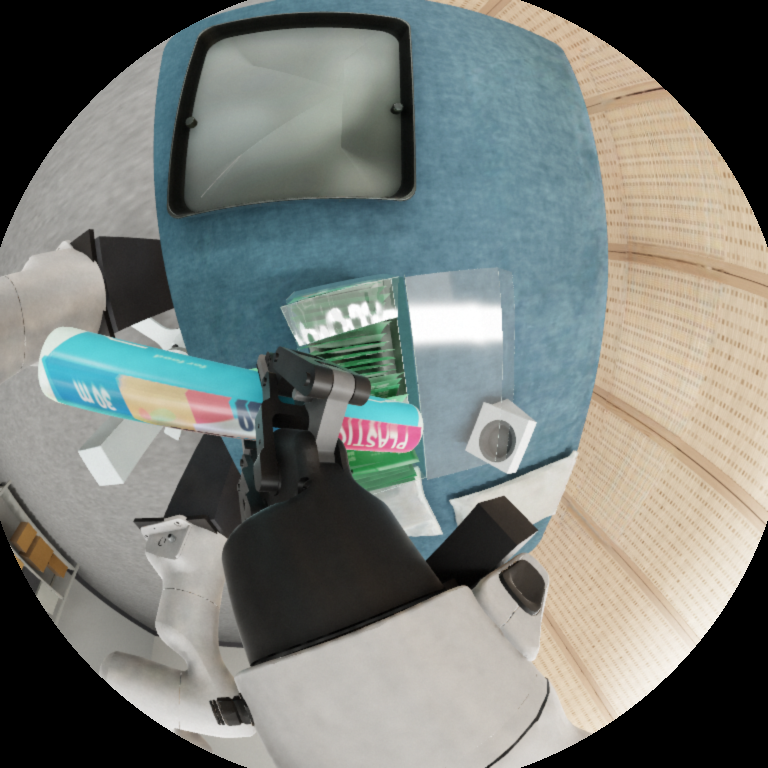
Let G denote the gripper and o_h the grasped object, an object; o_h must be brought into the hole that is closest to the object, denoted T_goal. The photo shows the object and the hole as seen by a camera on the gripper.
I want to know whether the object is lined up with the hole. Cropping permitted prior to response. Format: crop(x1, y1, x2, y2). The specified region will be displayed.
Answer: crop(360, 330, 610, 580)
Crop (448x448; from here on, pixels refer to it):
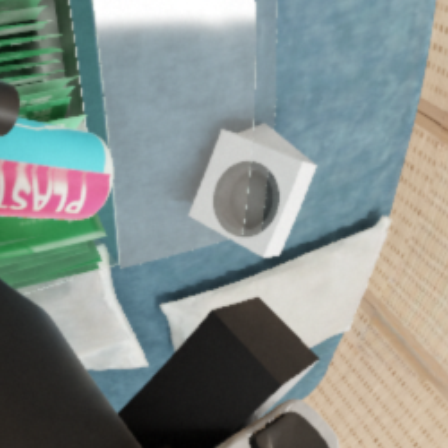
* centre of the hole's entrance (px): [245, 199]
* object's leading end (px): [83, 175]
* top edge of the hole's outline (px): [248, 168]
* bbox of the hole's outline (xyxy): [219, 168, 272, 229]
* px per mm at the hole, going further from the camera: 1.1
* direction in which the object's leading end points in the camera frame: [0.77, 0.19, 0.61]
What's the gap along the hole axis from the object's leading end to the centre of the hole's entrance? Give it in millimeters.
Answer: Can't tell exactly from this far: roughly 181 to 224 mm. A closer look would settle it.
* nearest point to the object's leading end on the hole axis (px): [75, 179]
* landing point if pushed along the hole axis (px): [251, 196]
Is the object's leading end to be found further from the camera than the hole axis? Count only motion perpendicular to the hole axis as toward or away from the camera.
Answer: no
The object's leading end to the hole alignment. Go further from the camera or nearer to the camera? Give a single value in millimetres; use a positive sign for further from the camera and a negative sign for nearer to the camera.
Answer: 6
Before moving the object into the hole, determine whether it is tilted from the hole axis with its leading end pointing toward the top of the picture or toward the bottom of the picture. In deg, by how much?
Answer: up, 1°
